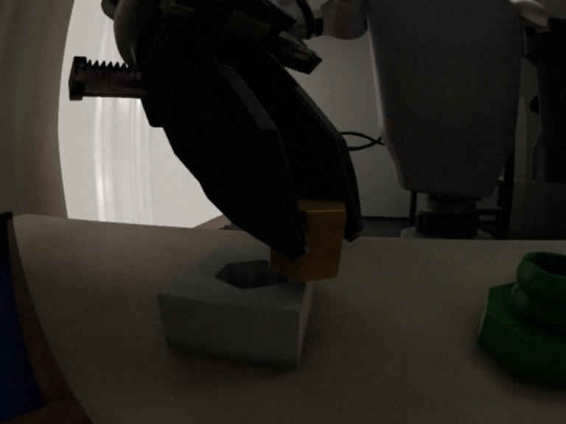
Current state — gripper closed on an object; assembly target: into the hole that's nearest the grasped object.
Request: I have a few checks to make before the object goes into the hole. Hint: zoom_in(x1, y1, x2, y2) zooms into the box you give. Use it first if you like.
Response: zoom_in(130, 74, 480, 424)
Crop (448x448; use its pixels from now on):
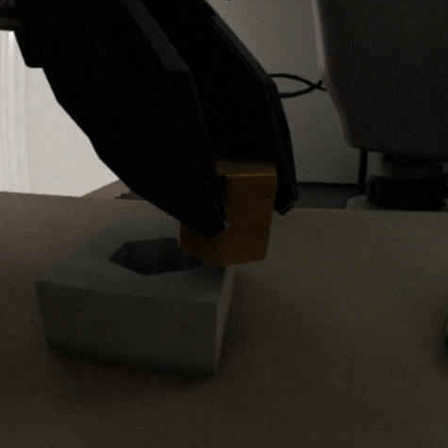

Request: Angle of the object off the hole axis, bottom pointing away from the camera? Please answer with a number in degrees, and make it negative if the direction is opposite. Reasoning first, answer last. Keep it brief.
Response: Bottom at (224, 245)
20 mm back along its center line: (231, 163)
If it were straight, that would be at (225, 161)
The difference has a component of 1.2 px closer to the camera
At about 0.79 px/mm, that's 1.2 / 0.79 = 1.5 mm
Its top leans asin(1.5 / 20) = 4° that way, so its bottom points farther from the camera
=> 4

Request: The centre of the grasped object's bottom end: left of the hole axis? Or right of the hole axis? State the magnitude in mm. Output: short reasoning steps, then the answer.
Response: Bottom at (224, 245), hole at (159, 254)
Gap along the axis ≈ 3.4 mm
Pushed straight in, it lands at (223, 259)
Its miss has a component of 65.0 px right
Scale that way ≈ 4.13 px/mm
Offset = 65.0 / 4.13 = 15.7 mm
=> 15.7 mm right

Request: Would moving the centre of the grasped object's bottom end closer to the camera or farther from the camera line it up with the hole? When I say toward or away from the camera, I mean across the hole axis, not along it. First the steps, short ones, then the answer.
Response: Bottom at (224, 245), hole at (159, 254)
Gap along the axis ≈ 3.4 mm
Pushed straight in, it lands at (223, 259)
Its miss has a component of 5.5 px closer to the camera
Scale that way ≈ 1.59 px/mm
Offset = 5.5 / 1.59 = 3.5 mm
=> Farther

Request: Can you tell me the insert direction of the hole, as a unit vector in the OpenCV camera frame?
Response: [0.00, 0.98, 0.18]

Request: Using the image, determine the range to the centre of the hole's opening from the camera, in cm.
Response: 9.2 cm

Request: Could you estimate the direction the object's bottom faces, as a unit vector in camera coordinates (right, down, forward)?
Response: [-0.06, 0.97, 0.25]

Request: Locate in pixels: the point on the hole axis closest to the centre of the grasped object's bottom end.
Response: (158, 241)
